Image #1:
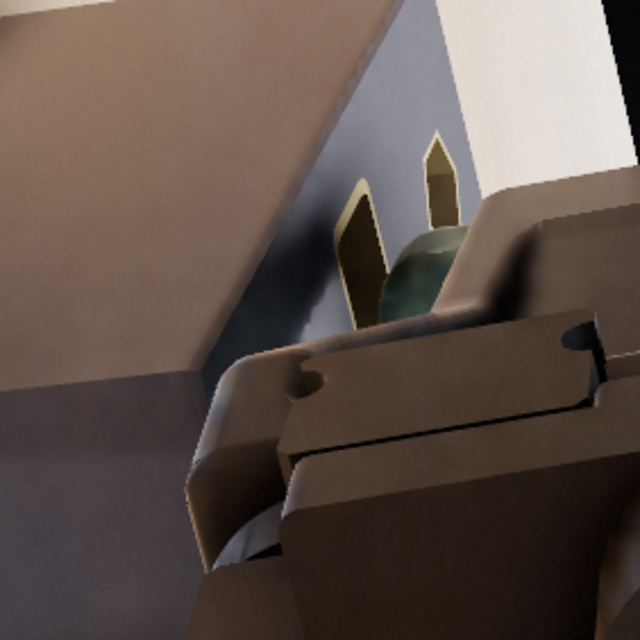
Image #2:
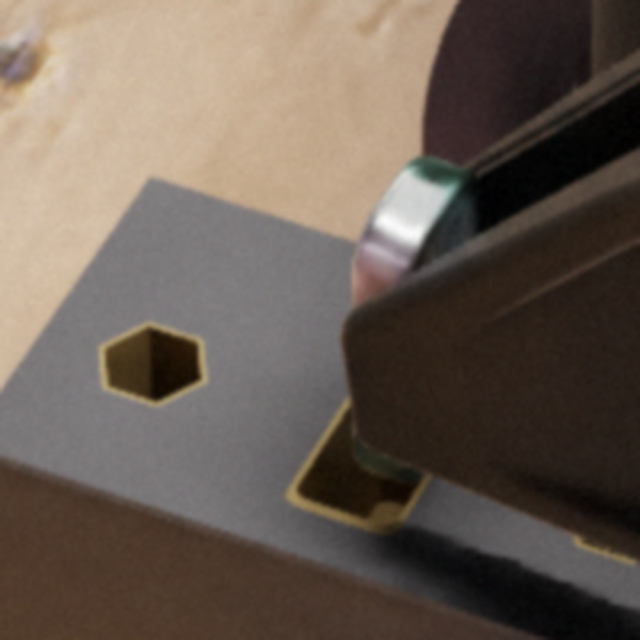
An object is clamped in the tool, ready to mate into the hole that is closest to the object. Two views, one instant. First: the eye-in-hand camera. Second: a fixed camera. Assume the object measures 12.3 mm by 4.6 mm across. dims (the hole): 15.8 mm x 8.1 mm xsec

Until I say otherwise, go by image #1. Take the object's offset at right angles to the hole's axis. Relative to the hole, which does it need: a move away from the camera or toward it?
away
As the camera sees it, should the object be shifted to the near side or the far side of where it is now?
the far side
